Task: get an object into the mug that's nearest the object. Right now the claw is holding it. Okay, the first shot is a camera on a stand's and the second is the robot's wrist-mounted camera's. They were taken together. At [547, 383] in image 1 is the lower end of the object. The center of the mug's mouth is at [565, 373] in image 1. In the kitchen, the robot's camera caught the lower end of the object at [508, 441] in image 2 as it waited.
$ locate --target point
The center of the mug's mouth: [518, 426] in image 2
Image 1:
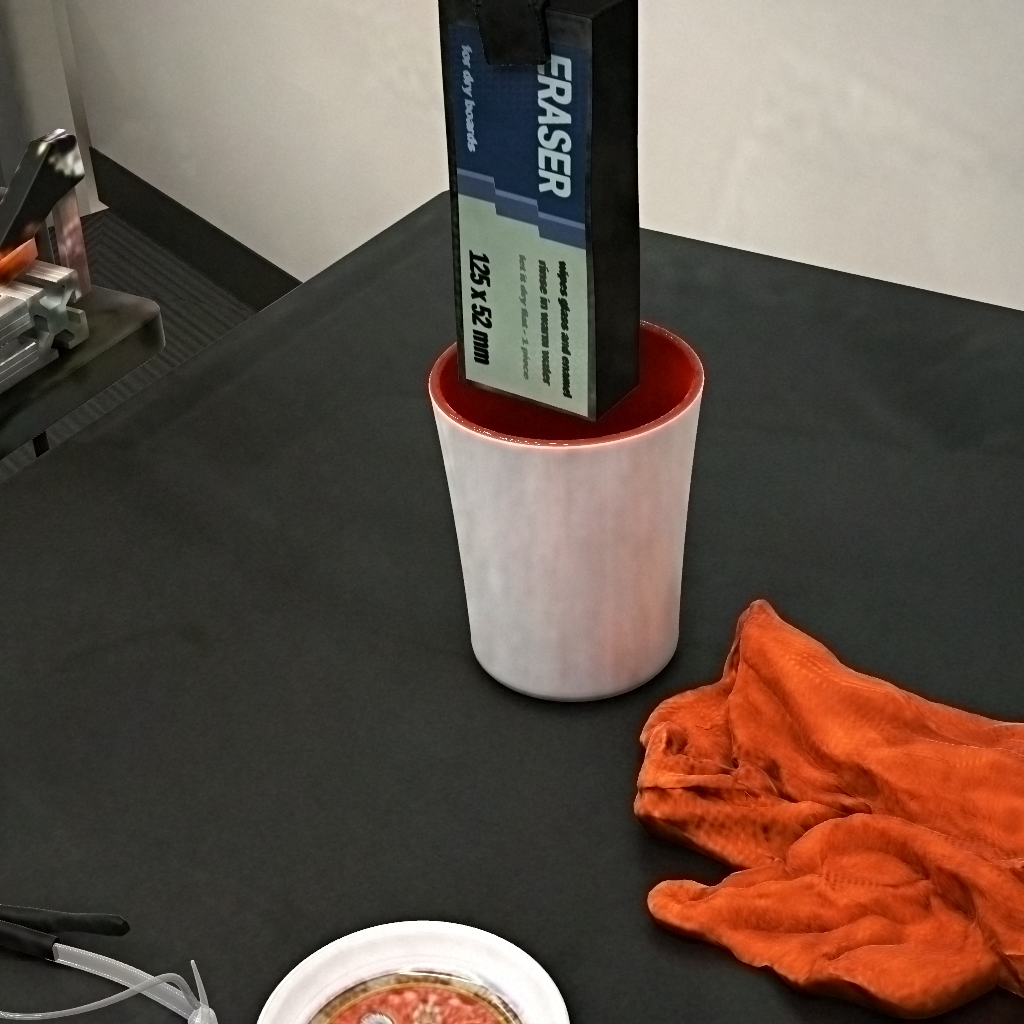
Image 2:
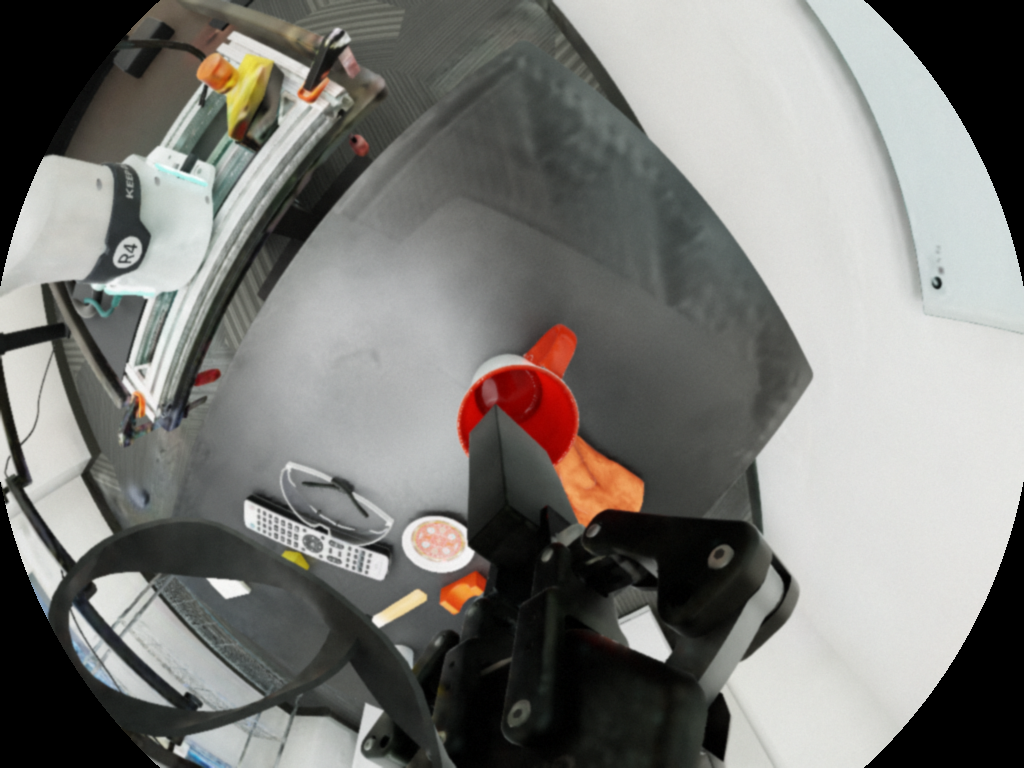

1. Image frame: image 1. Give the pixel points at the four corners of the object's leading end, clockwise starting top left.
[453, 382], [505, 344], [643, 385], [594, 425]
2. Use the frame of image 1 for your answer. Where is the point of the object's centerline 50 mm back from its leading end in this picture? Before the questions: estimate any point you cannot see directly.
[543, 242]
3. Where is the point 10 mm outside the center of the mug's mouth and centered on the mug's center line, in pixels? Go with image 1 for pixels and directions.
[564, 346]
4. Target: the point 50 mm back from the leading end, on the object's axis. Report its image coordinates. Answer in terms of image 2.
[515, 472]
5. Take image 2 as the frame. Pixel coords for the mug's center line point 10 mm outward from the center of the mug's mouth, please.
[520, 430]
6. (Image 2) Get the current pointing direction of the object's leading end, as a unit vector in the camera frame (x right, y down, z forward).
[-0.09, -0.22, 0.97]
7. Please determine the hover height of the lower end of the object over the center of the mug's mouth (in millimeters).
3.1 mm
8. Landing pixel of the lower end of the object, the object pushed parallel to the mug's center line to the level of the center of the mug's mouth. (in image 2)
[508, 439]
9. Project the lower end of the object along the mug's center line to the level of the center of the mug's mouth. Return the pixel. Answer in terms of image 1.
[548, 391]
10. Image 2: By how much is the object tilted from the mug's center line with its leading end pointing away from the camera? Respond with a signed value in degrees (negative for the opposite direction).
0
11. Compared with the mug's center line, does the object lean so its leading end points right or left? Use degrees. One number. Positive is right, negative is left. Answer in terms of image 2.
0
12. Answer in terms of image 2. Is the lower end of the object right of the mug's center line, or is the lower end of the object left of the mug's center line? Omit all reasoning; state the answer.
left
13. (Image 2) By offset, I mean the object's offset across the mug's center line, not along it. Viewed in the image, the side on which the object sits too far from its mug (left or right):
Left
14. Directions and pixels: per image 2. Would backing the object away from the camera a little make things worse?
Yes
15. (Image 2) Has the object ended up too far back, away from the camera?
Yes
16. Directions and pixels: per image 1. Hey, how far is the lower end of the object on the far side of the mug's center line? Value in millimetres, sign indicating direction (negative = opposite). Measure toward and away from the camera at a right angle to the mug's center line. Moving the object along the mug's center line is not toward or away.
-11.9
